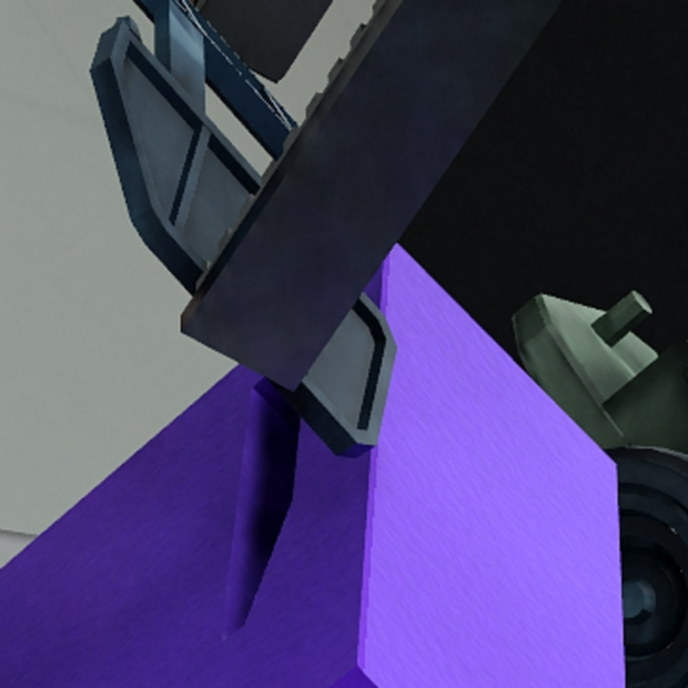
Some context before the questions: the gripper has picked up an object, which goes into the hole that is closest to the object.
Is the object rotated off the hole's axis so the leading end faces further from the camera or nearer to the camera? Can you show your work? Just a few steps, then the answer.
If it were straight, the object would be seen about 75° from end-on
It's seen about 69° from end-on
Its tail end leans 75 - 69 = 6° nearer to the camera, so its leading end points further from the camera
So: further
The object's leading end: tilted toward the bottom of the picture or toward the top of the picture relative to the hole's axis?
down
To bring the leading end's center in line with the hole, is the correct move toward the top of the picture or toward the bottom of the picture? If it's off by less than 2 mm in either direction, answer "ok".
down
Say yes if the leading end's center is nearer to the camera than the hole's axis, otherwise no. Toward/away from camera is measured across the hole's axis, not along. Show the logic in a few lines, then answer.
Leading end at (368, 308), hole at (266, 483)
Gap along the axis ≈ 7.5 mm
Pushed straight in, it lands at (418, 359)
Its miss has a component of 19.9 px nearer to the camera
Scale that way ≈ 2.6 px/mm
Offset = 19.9 / 2.6 = 7.7 mm
So: yes
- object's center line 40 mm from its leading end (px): (117, 26)
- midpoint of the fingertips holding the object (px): (236, 185)
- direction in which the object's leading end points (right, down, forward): [0.64, 0.69, 0.34]
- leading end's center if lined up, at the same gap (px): (216, 434)
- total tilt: 7 deg
